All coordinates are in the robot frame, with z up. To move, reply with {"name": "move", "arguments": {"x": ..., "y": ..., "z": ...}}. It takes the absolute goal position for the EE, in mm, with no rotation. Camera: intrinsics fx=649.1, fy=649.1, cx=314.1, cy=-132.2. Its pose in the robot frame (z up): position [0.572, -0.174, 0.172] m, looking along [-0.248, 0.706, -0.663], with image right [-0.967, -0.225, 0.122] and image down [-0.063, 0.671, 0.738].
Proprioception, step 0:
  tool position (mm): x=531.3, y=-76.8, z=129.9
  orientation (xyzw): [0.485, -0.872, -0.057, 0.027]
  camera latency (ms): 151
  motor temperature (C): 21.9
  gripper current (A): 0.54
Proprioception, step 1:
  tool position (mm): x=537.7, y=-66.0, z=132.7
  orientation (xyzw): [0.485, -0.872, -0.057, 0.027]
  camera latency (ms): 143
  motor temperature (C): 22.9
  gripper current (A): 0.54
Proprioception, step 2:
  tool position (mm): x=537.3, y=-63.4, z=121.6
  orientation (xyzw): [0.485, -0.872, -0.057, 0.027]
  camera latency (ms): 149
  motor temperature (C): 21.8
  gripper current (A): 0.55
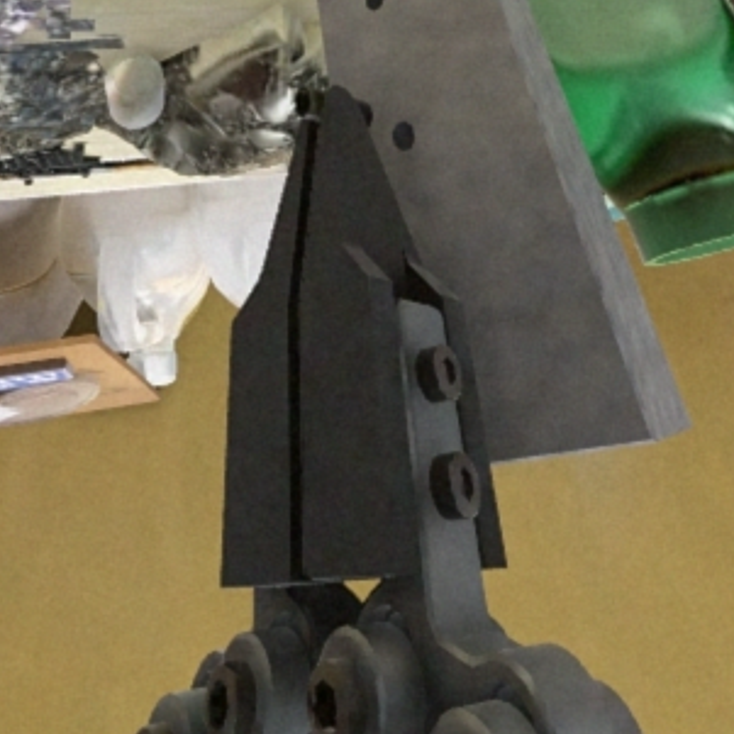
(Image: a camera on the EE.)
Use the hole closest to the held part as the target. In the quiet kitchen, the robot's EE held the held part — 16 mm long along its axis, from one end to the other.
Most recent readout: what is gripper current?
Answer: 0.55 A
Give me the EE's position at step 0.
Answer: x=531.3, y=-76.8, z=129.9
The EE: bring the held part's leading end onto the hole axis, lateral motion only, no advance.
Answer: {"name": "move", "arguments": {"x": 537.4, "y": -63.3, "z": 121.6}}
